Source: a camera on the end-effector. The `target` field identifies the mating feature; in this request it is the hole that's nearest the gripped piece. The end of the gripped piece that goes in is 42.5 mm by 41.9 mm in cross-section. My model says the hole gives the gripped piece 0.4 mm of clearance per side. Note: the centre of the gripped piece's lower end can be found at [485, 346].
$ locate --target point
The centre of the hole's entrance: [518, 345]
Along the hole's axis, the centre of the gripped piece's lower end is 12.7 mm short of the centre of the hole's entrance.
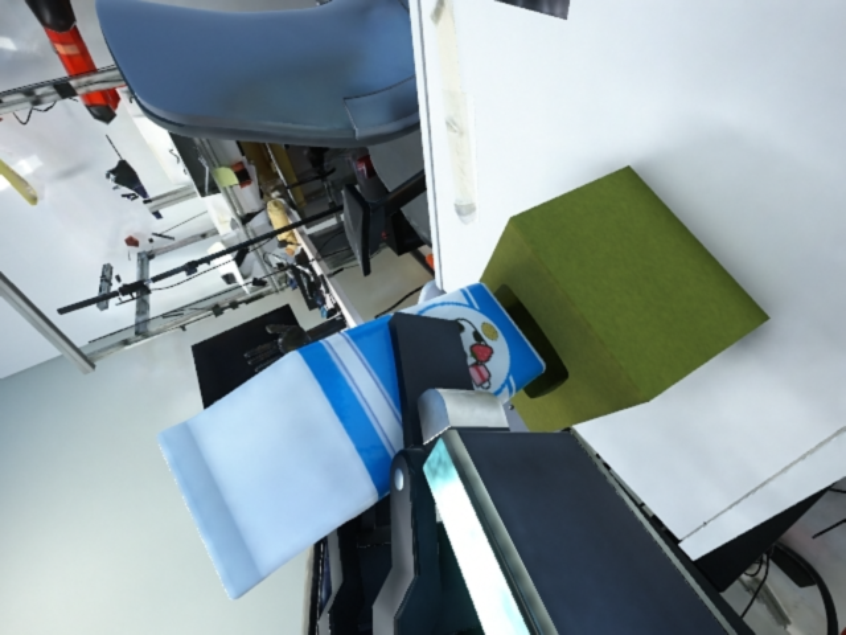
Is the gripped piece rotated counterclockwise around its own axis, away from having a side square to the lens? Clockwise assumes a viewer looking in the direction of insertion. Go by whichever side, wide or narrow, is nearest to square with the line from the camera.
yes
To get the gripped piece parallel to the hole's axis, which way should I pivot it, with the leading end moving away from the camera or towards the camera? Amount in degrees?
25° towards
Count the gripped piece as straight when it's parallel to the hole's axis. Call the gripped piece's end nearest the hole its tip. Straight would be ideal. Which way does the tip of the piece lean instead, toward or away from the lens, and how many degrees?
Away from the lens, 25°
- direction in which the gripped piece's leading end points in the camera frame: [0.69, -0.29, 0.66]
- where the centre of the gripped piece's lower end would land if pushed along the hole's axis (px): [511, 332]
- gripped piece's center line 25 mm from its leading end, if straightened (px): [430, 376]
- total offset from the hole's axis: 6 mm
